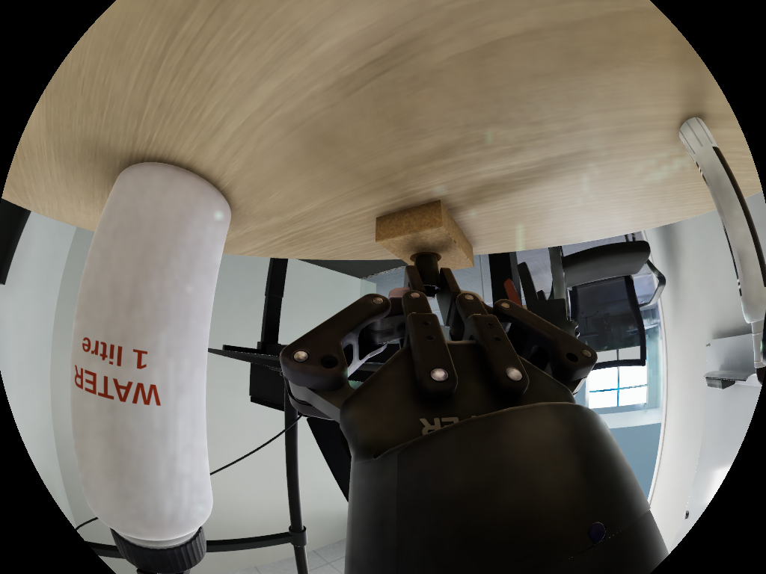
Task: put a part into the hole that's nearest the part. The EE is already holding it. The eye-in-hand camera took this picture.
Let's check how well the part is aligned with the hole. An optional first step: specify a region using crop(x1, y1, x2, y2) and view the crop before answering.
crop(370, 230, 470, 330)
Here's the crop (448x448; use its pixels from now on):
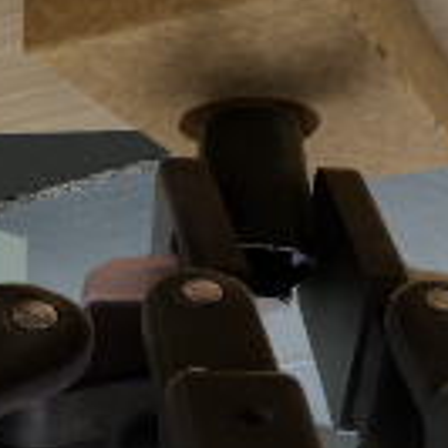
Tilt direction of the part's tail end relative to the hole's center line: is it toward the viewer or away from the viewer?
Toward
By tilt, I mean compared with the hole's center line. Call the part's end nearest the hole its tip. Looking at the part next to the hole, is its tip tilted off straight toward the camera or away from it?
Its tip is tilted off away from the camera.
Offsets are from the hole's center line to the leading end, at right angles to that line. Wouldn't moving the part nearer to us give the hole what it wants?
No
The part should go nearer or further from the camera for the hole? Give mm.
Further, 10.3 mm.
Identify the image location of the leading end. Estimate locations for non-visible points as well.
[249, 130]
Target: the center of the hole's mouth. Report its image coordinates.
[249, 124]
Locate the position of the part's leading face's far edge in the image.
[250, 155]
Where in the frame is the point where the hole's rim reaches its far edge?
[249, 150]
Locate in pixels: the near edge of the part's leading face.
[248, 103]
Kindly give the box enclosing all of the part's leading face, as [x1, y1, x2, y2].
[197, 103, 301, 155]
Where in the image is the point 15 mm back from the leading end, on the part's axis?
[253, 219]
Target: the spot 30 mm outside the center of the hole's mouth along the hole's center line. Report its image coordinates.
[254, 306]
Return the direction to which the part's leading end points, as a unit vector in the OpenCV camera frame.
[0.03, -0.91, 0.42]
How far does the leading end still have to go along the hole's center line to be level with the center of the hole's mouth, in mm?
5.1 mm
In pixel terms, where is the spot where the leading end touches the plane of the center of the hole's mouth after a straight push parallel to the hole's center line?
[247, 99]
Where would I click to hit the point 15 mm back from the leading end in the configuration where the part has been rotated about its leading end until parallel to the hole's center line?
[252, 225]
